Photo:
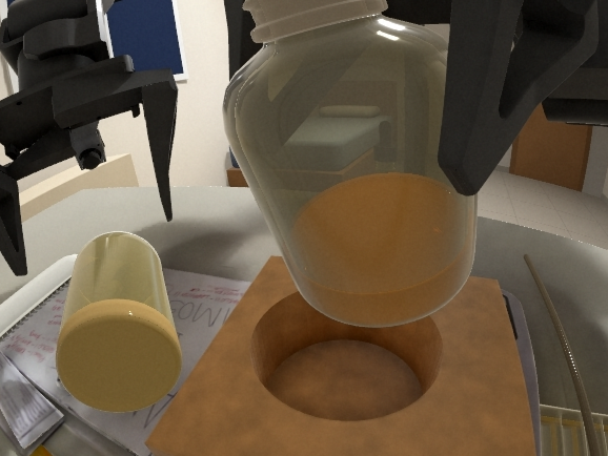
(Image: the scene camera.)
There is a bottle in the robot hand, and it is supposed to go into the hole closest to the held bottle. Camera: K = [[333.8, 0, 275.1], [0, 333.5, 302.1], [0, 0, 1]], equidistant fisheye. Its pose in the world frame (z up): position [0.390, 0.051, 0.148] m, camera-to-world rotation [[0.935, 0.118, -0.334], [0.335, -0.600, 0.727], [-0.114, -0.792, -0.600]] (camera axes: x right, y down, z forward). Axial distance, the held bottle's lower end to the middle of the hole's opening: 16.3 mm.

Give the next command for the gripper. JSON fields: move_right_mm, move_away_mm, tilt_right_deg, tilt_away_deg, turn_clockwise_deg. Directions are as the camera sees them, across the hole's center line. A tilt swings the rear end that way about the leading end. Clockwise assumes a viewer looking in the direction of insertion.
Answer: {"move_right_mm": -9.1, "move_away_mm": -18.6, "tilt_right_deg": 11, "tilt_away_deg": 13, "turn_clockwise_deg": 0}
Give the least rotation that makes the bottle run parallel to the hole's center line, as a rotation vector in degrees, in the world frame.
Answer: [-14, 10, 0]
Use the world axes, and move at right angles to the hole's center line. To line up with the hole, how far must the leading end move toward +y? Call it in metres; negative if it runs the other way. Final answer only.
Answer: -0.0193
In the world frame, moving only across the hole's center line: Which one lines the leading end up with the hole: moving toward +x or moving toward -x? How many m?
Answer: 0.0074 m -x
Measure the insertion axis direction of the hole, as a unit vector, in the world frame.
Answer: [0.00, 0.00, -1.00]
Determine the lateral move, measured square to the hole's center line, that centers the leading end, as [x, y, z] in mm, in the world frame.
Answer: [-7.4, -19.3, 0.0]
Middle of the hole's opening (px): (347, 337)
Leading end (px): (382, 257)
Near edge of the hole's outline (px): (334, 420)
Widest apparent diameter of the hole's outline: 193 px
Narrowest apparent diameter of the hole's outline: 138 px
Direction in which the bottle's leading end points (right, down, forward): [0.35, 0.63, 0.69]
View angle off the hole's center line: 46°
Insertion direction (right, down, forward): [0.11, 0.79, 0.60]
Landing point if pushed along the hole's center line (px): (379, 300)
